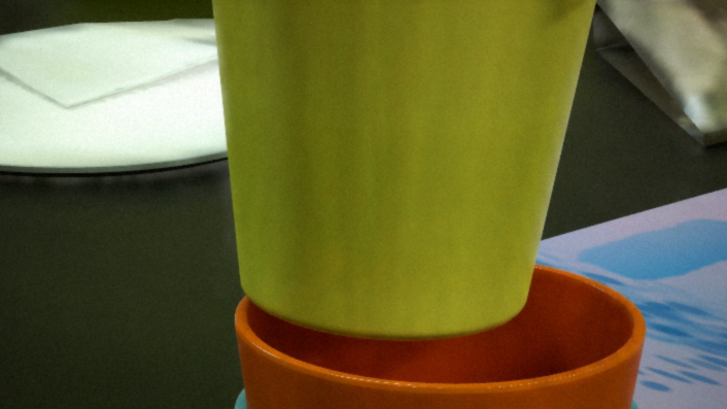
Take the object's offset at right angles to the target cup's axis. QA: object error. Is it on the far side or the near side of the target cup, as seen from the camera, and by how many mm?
Far side, 6 mm
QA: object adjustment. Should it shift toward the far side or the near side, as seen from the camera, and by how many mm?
Near side, 6 mm
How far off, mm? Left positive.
11 mm
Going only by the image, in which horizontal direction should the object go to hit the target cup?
Rightward
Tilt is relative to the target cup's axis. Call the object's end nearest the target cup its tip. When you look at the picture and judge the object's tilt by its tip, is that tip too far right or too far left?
The tip is too far left.
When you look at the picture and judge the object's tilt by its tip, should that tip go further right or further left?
The tip should go further right.
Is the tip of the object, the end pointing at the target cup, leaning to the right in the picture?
No
